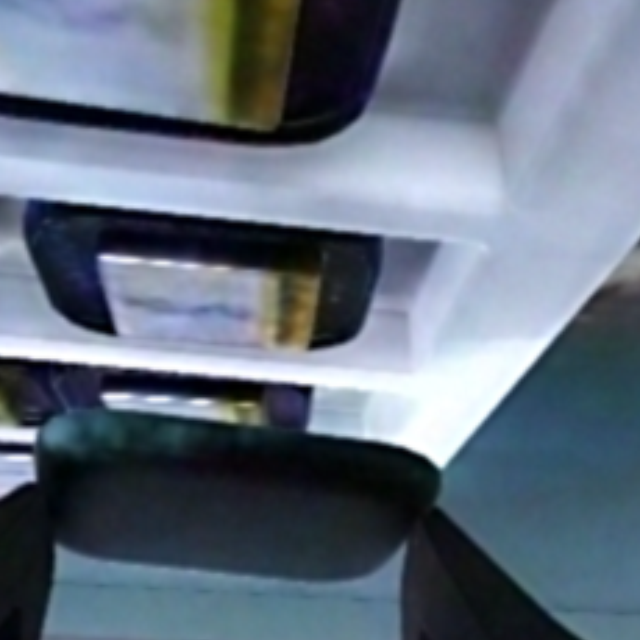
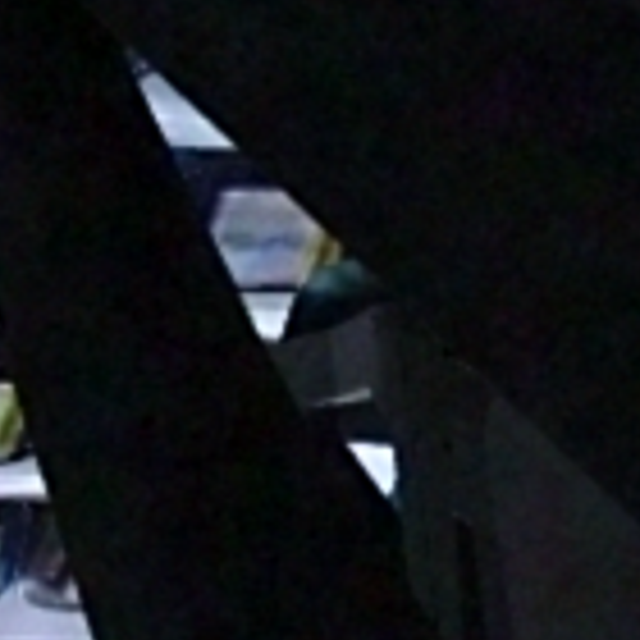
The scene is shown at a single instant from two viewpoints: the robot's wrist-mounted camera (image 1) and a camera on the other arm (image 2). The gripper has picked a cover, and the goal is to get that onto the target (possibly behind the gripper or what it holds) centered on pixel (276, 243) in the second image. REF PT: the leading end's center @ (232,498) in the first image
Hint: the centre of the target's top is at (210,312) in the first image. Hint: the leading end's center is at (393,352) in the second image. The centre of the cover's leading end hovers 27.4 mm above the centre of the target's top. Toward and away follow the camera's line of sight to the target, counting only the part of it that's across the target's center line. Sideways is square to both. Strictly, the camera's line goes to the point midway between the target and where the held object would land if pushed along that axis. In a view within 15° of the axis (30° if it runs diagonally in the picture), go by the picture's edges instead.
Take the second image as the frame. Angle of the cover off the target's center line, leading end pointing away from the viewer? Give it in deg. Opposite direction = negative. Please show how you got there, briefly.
Leading end at (393,352)
10 mm back along its center line: (428,398)
If it were straight, that would be at (425,405)
The difference has a component of 5.0 px toward the viewer
At about 3.47 px/mm, that's 5.0 / 3.47 = 1.4 mm
Its back end leans asin(1.4 / 10) = 8° that way, so its leading end points away from the viewer
So: 8

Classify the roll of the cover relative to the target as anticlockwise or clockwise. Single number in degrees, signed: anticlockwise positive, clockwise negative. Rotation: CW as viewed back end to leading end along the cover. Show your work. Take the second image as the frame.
Across its leading end, its midline runs from (363,438) to (423,264)
Matched to the target, that would run from (376,439) to (410,264)
So it's rolled about 8° clockwise
So: -8

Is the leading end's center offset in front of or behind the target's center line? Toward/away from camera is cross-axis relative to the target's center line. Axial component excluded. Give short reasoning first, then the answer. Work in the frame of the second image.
The second image: leading end at (393,352), target at (276,243)
The first image: leading end at (232,498), target at (210,312)
Let g be the gap along the axis, d the offset away from the second image's camera, and s the offset to the right in the second image
s ≈ 8.5 mm
In the second image it looks 21.8 mm out along the axis: 0.85 g + 0.53 d = 21.8
In the first image it looks 5.0 mm across the axis (right is positive): 0.63 d + 0.78 s = 5.0
Solving: g = 27.3 mm, d = -2.6 mm
So: In front
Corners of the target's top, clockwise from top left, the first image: (90,259), (322,277), (308,356), (115,341)
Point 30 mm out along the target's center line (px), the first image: (187,528)
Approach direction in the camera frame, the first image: [0.05, -0.91, 0.42]
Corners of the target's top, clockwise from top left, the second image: (222,195), (365,195), (329,289), (189,290)
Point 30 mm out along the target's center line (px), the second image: (363,391)
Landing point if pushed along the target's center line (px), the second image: (312,218)
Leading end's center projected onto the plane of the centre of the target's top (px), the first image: (249,293)
